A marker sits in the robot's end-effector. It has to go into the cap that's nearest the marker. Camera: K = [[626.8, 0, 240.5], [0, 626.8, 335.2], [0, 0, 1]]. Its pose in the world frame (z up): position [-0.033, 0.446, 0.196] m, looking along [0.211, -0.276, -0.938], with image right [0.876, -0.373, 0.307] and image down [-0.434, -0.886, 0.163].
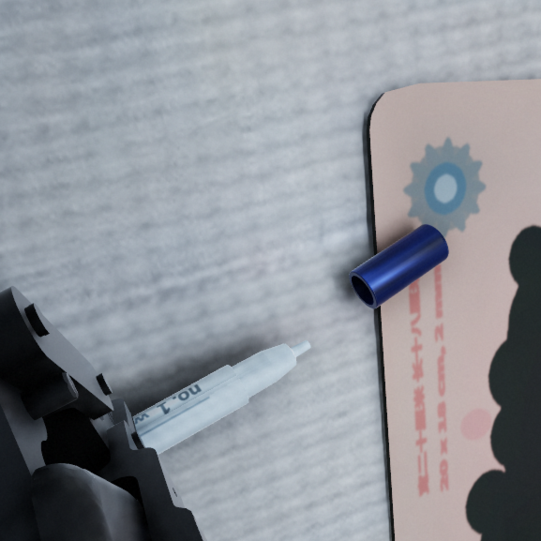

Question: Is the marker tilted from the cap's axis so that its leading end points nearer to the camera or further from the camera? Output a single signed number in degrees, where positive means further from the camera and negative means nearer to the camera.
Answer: 4

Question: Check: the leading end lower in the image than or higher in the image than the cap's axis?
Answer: lower

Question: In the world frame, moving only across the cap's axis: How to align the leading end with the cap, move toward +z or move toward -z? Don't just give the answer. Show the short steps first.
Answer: Move toward the bottom of the picture ≈ -4.5 mm, along [0.12, -0.92, 0.36]
Move further from the camera ≈ 2.5 mm, along [0.07, -0.36, -0.93]
z: -4.5 × 0.36 + 2.5 × -0.93 = -3.9 mm
So: -z

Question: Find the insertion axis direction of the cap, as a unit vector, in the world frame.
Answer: [0.99, 0.14, 0.03]

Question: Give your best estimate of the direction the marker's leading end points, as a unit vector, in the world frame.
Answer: [1.00, 0.04, -0.01]

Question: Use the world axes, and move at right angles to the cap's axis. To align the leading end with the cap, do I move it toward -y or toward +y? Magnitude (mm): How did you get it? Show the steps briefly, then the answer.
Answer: Move toward the bottom of the picture ≈ -4.5 mm, along [0.12, -0.92, 0.36]
Move further from the camera ≈ 2.5 mm, along [0.07, -0.36, -0.93]
y: -4.5 × -0.92 + 2.5 × -0.36 = 3.2 mm
So: 3.2 mm +y

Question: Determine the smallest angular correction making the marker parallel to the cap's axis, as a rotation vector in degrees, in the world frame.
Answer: [0, -2, 6]

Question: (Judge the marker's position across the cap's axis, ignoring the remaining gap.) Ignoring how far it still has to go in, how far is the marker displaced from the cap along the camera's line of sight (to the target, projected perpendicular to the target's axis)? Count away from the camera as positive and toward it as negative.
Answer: -2.5 mm

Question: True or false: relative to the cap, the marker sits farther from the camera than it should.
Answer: False

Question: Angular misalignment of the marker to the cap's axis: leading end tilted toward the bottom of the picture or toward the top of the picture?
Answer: down

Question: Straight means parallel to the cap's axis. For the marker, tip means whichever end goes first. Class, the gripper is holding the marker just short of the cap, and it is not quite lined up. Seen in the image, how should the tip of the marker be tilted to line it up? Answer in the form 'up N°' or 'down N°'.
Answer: up 5°
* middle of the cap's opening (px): [362, 290]
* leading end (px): [308, 344]
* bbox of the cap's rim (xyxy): [351, 275, 373, 305]
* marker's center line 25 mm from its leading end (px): [241, 381]
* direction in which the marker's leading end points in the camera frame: [0.86, -0.47, 0.21]

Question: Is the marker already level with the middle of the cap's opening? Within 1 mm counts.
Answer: no
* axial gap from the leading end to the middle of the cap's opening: 26.1 mm
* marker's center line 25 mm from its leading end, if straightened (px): [244, 387]
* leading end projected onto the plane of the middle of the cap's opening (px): [372, 300]
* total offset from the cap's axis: 5.2 mm
